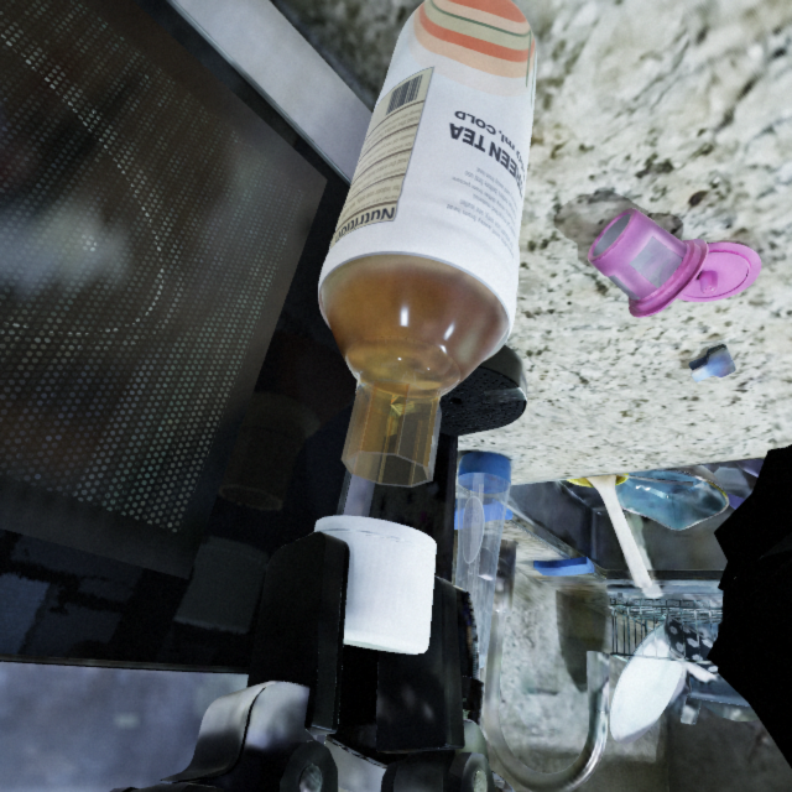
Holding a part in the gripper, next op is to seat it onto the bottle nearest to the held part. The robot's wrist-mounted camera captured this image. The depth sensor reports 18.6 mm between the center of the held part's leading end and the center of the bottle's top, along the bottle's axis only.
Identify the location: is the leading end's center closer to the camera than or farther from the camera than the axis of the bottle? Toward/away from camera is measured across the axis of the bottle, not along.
closer
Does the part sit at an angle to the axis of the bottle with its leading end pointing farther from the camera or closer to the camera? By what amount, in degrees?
farther, 1 degree
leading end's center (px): [375, 534]
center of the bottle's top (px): [387, 470]
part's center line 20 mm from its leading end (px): [360, 618]
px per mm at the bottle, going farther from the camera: 1.3
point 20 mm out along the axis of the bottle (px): [373, 542]
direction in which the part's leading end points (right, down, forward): [0.16, -0.86, 0.49]
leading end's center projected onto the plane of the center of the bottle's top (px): [388, 466]
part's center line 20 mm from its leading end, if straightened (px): [360, 619]
